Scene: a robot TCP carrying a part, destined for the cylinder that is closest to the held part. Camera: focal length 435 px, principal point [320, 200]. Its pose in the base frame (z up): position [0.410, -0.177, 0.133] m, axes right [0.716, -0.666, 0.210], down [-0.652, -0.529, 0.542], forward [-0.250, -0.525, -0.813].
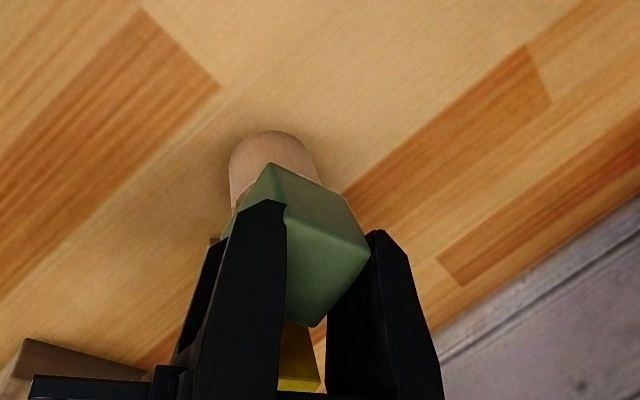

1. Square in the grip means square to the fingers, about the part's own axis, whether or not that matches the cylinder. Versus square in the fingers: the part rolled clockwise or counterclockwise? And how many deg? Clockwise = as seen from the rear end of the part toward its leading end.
10 deg clockwise
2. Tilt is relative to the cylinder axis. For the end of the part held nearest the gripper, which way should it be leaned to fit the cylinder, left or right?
left
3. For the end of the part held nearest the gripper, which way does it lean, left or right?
right
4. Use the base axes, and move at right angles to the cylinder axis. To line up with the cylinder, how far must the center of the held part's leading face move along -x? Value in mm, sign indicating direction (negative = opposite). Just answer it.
0.4
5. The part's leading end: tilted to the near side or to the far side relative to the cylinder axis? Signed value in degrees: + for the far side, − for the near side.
0
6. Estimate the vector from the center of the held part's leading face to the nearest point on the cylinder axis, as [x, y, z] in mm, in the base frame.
[-0.4, 0.0, 0.0]
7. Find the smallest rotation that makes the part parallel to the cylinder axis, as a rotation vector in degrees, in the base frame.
[-1, -1, 0]
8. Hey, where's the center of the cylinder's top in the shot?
[281, 214]
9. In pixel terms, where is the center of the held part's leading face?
[283, 216]
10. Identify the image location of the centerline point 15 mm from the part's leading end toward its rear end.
[292, 248]
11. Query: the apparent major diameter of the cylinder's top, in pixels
97
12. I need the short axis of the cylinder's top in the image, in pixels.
78
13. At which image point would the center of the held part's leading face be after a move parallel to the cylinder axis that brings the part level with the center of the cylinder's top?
[282, 213]
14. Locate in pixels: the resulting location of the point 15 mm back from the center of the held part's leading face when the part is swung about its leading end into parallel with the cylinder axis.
[291, 248]
